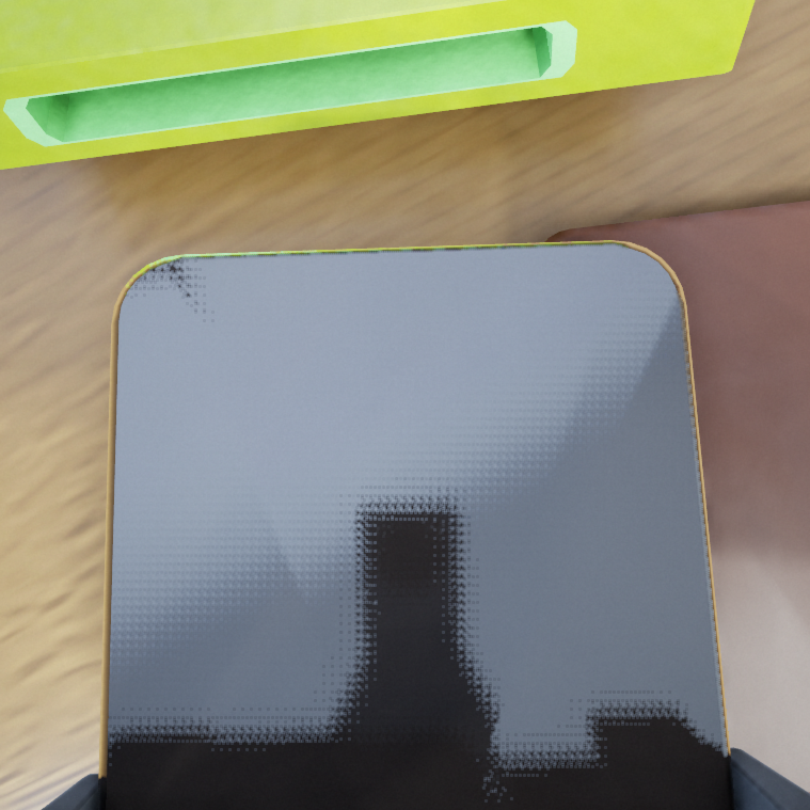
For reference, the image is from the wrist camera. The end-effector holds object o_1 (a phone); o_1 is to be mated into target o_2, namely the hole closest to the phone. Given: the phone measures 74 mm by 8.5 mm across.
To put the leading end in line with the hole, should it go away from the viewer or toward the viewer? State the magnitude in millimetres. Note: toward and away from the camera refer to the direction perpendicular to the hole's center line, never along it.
toward, 2.8 mm

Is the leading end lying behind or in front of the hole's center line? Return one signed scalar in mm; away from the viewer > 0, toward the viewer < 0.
+2.8

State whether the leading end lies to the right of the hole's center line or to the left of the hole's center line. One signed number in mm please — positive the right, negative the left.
+14.7

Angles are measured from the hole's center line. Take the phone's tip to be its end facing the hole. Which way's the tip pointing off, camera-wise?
Toward the camera.

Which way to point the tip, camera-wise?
Away from the camera.

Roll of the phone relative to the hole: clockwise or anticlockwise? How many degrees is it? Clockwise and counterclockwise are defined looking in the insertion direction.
clockwise, 7°

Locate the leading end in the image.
(397, 254)

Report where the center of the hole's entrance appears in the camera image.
(286, 88)

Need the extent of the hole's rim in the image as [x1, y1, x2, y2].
[27, 31, 552, 138]

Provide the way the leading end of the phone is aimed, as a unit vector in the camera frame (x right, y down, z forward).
[-0.04, -0.98, 0.17]

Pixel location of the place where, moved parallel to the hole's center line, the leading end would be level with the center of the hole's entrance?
(389, 102)

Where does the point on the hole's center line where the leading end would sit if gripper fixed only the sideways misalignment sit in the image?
(285, 244)

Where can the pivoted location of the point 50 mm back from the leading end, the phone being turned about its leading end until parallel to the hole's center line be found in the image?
(419, 642)
